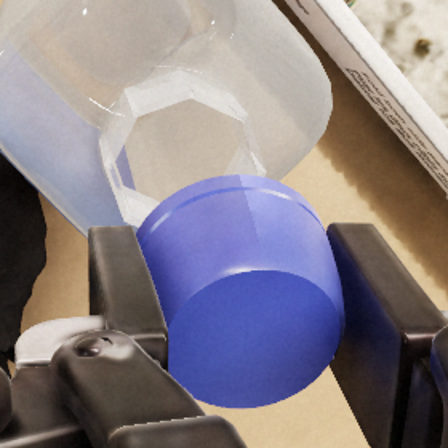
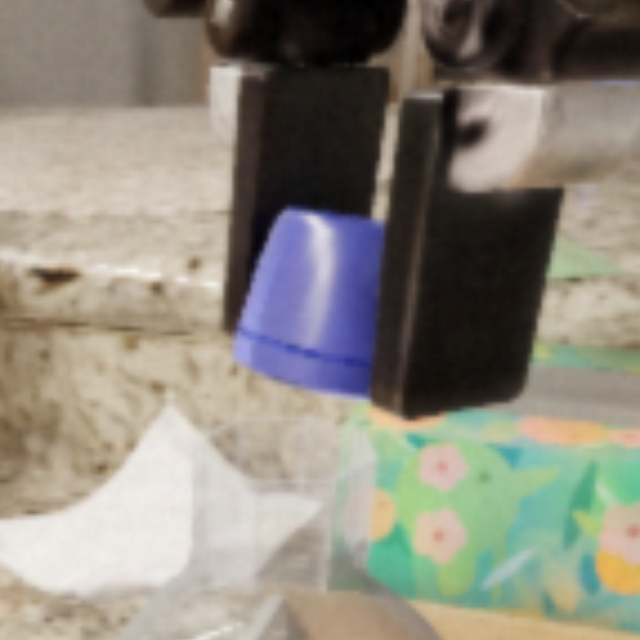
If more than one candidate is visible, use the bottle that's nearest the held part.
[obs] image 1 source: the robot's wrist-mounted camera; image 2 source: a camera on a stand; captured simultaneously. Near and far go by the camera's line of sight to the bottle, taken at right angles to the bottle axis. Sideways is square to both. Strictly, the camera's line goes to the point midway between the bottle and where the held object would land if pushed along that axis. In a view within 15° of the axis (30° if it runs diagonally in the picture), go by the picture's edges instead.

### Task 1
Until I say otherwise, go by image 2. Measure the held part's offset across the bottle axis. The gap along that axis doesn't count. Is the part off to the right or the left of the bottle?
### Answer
It's off to the right.
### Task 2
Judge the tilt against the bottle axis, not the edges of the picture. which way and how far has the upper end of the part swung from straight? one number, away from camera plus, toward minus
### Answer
+10°
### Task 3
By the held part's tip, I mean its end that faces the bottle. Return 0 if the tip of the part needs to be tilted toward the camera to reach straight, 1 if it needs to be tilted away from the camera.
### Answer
1
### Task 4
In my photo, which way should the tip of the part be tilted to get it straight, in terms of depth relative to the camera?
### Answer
Away from the camera
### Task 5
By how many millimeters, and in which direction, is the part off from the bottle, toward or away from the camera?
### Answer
13 mm away from the camera
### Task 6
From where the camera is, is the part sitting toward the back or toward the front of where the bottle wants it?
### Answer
back
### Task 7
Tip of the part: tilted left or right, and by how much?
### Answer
Left by 10°
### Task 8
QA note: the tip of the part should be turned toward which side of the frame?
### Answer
Right
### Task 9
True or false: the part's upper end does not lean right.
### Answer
false
